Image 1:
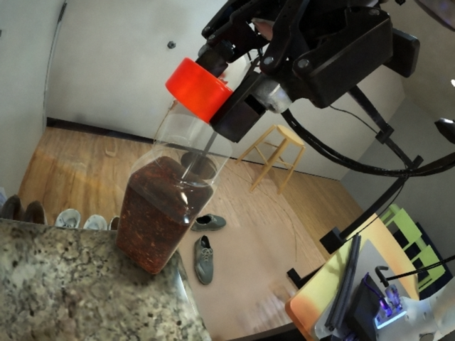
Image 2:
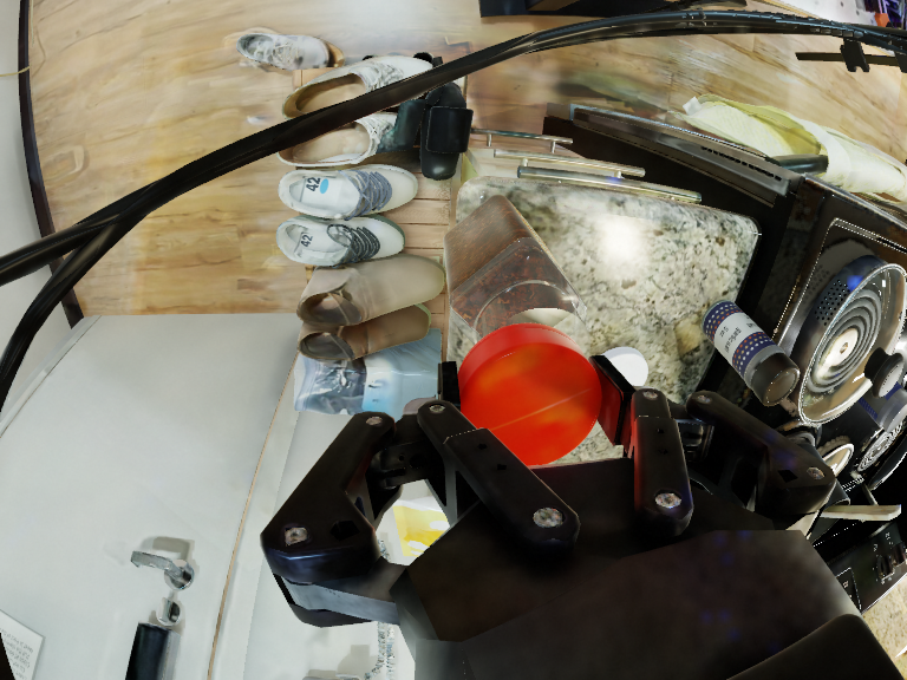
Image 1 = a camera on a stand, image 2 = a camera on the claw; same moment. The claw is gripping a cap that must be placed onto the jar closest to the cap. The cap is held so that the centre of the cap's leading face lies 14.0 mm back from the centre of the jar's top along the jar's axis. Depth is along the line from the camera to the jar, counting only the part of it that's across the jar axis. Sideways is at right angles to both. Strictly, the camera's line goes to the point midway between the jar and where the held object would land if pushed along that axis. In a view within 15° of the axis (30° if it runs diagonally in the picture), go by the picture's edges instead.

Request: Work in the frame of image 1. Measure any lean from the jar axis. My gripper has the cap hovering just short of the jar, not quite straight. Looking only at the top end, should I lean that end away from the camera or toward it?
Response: Toward the camera.

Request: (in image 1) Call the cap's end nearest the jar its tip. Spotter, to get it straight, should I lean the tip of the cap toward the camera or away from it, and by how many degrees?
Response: Away from the camera, 9°

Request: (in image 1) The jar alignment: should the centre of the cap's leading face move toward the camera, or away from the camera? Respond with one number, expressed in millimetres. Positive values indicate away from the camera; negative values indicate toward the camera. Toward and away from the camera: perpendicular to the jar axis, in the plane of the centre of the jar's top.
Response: -5.6

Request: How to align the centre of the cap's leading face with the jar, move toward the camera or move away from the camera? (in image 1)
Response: toward

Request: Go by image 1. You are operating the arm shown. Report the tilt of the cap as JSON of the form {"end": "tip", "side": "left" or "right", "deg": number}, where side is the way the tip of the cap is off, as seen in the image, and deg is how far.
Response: {"end": "tip", "side": "left", "deg": 10}

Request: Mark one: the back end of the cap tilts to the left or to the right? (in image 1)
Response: right

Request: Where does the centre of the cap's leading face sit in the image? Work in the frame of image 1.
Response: [199, 108]

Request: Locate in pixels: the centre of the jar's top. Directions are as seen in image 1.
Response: [199, 134]

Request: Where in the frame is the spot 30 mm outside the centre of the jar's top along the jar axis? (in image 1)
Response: [221, 94]

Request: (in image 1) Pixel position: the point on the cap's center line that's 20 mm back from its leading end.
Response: [218, 84]

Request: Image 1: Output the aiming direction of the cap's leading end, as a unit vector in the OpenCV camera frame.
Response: [-0.63, 0.71, 0.31]

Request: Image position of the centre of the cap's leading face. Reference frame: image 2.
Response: [523, 385]

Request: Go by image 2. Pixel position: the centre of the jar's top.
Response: [537, 356]

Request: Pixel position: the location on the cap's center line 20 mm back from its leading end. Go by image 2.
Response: [532, 409]

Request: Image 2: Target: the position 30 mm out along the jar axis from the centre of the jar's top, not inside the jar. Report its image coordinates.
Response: [554, 403]

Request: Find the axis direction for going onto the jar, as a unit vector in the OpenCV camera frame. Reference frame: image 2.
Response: [-0.07, -0.57, 0.82]

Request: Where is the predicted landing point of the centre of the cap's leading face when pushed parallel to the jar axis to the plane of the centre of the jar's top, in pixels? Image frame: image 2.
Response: [516, 364]

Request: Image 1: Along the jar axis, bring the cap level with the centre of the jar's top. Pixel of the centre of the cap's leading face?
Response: [190, 125]
